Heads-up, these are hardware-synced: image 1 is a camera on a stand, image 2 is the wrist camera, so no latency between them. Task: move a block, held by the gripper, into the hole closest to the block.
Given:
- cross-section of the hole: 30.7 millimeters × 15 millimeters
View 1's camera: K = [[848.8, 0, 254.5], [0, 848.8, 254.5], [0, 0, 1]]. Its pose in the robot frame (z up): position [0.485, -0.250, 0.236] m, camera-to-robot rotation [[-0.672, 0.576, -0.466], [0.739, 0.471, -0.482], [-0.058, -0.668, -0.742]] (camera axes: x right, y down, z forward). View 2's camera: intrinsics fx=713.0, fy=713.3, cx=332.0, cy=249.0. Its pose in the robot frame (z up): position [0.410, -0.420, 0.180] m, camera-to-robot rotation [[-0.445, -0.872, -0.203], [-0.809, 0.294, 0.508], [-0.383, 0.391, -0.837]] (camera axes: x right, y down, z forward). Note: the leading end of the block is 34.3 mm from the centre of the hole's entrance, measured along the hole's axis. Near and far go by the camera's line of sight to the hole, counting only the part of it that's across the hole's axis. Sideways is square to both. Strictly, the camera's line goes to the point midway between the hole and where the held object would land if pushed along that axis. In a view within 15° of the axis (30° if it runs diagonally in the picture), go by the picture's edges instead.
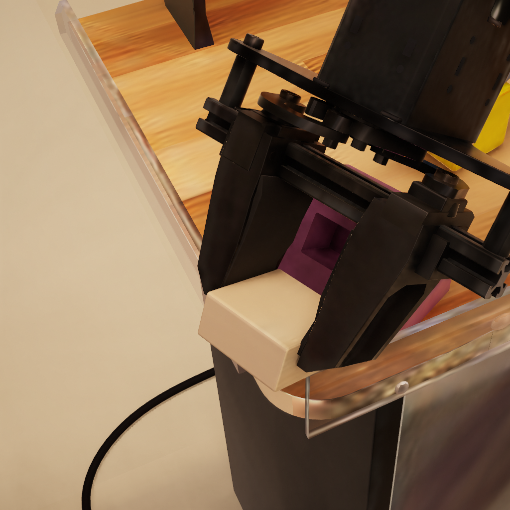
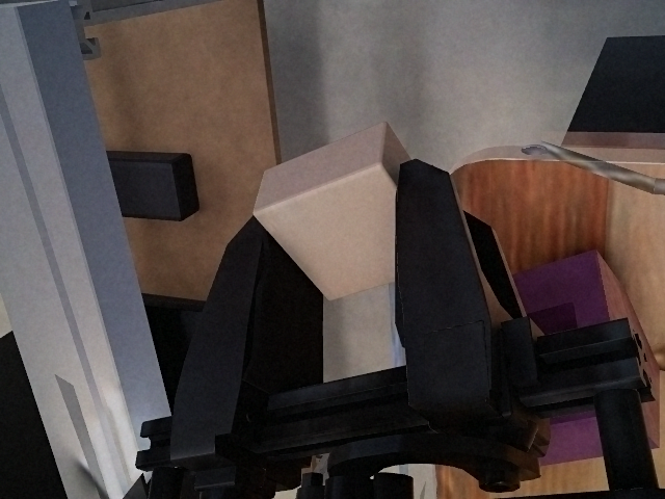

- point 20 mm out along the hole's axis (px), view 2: [476, 308]
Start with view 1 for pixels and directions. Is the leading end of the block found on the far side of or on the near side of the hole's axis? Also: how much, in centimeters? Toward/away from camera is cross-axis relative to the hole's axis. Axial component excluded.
0.5 cm to the near side
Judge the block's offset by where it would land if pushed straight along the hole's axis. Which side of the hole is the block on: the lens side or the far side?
the lens side
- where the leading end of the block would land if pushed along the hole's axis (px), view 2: [461, 326]
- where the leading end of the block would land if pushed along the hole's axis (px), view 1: [368, 297]
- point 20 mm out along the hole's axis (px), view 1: [312, 259]
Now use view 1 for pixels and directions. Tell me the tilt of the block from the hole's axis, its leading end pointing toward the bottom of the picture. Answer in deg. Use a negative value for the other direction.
-4.4
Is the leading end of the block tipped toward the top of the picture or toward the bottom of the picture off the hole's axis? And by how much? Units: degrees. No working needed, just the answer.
4.4 degrees up
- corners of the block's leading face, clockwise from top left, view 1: [279, 267], [358, 318], [344, 359], [268, 307]
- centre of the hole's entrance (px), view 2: [514, 345]
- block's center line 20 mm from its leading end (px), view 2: [344, 202]
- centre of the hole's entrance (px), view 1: [344, 253]
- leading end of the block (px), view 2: [389, 262]
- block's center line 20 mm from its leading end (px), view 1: [265, 330]
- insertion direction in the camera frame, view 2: [0.58, 0.49, 0.65]
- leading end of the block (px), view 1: [311, 312]
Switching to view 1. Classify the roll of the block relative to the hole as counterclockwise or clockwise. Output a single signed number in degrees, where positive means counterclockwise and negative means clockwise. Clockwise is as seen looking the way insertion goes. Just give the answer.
1.0
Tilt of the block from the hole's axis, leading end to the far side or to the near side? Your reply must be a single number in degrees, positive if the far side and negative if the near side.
-8.1
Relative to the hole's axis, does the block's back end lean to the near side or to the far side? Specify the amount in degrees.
8.1 degrees to the far side
